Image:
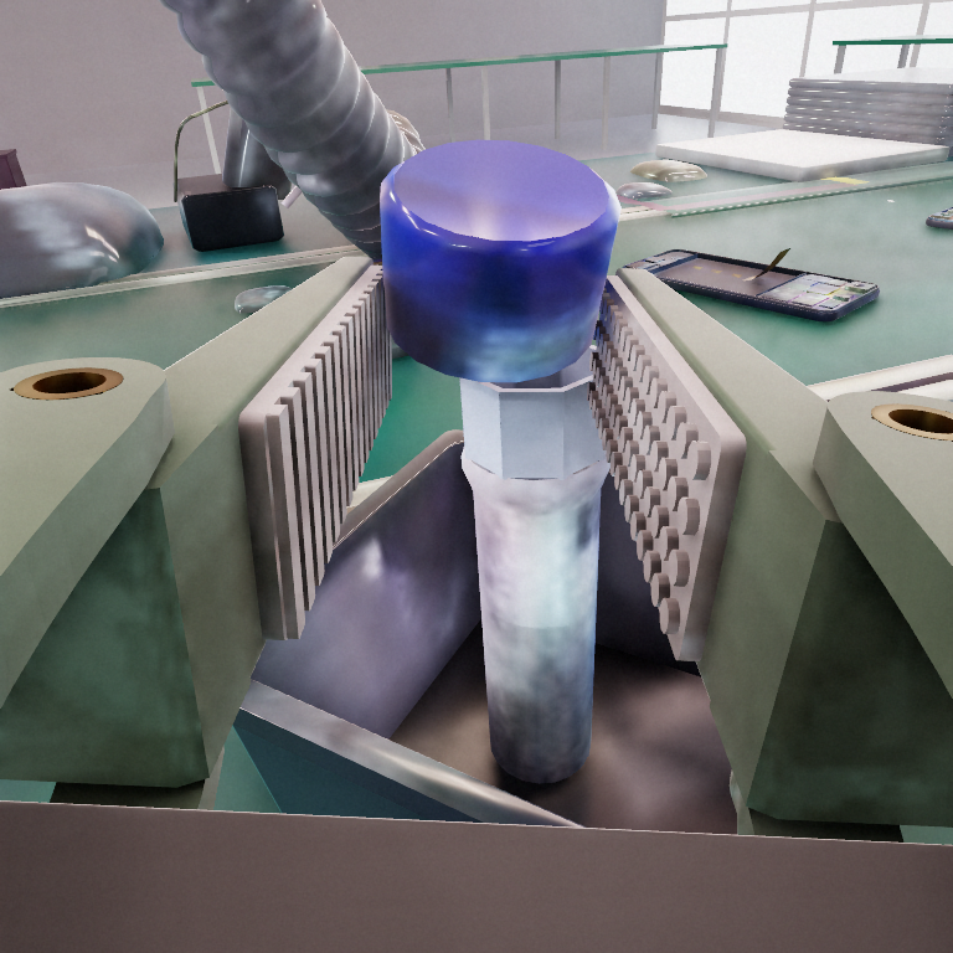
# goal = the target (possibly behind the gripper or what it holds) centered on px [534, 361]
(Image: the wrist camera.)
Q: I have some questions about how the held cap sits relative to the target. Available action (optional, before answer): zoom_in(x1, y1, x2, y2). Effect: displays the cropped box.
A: zoom_in(270, 100, 700, 530)
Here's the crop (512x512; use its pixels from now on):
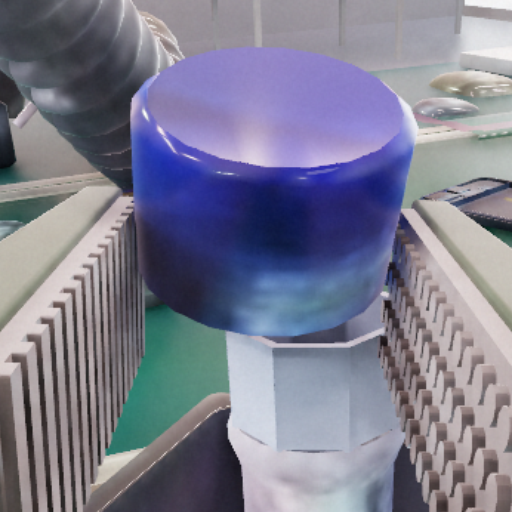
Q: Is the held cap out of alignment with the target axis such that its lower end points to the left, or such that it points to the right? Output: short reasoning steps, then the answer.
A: Lower end at (262, 255)
20 mm back along its center line: (274, 114)
If it were straight, that would be at (255, 99)
The difference has a component of 19.5 px to the right
At about 8.21 px/mm, that's 19.5 / 8.21 = 2.4 mm
Its back end leans asin(2.4 / 20) = 7° that way, so its lower end points to the left
So: left
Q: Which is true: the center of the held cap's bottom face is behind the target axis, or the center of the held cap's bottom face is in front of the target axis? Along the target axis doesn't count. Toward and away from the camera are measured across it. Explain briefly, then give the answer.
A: Lower end at (262, 255), target at (314, 311)
Gap along the axis ≈ 13.9 mm
Pushed straight on, it lands at (266, 348)
Its miss has a component of 35.1 px toward the viewer
Scale that way ≈ 2.65 px/mm
Offset = 35.1 / 2.65 = 13.2 mm
So: in front
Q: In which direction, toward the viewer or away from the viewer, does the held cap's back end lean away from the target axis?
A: toward
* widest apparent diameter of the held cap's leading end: 251 px
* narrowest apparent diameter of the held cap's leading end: 147 px
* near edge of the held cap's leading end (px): (256, 336)
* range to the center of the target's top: 13.9 cm
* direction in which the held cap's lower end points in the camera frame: [-0.06, 0.68, 0.73]
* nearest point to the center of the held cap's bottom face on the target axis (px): (313, 224)
